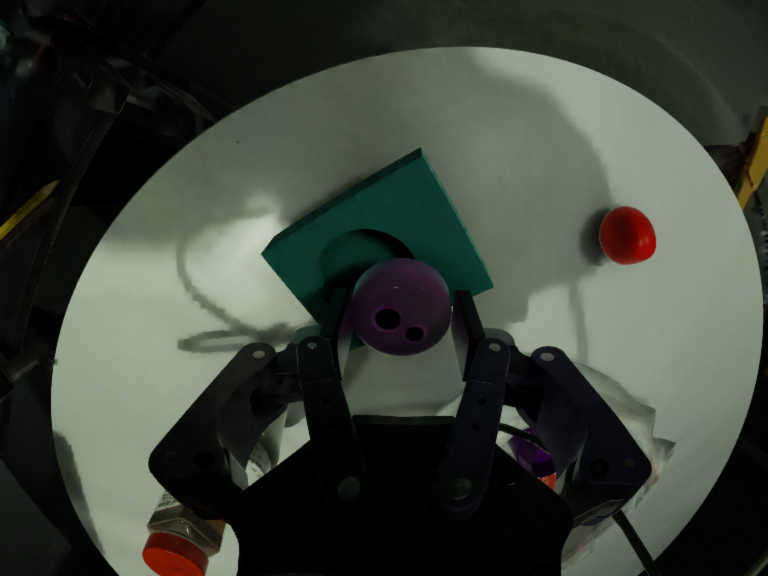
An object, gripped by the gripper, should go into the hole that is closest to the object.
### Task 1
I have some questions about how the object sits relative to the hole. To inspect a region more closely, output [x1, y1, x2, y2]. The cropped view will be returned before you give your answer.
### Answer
[290, 160, 580, 450]
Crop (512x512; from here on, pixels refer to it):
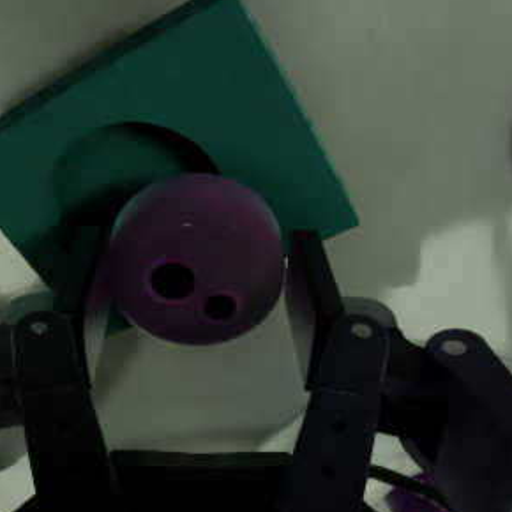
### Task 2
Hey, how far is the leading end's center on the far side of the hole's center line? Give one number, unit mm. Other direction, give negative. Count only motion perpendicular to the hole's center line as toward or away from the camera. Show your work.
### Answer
Leading end at (195, 248), hole at (134, 209)
Gap along the axis ≈ 9.1 mm
Pushed straight in, it lands at (196, 229)
Its miss has a component of 13.5 px to the far side
Scale that way ≈ 3.12 px/mm
Offset = 13.5 / 3.12 = 4.3 mm
Final answer: 4.3
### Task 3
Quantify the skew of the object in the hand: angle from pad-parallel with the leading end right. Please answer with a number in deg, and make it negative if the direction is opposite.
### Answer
0
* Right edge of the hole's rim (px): (228, 220)
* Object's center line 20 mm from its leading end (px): (194, 294)
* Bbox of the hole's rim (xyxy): [44, 121, 229, 284]
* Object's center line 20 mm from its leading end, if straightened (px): (193, 296)
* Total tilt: 1 degree
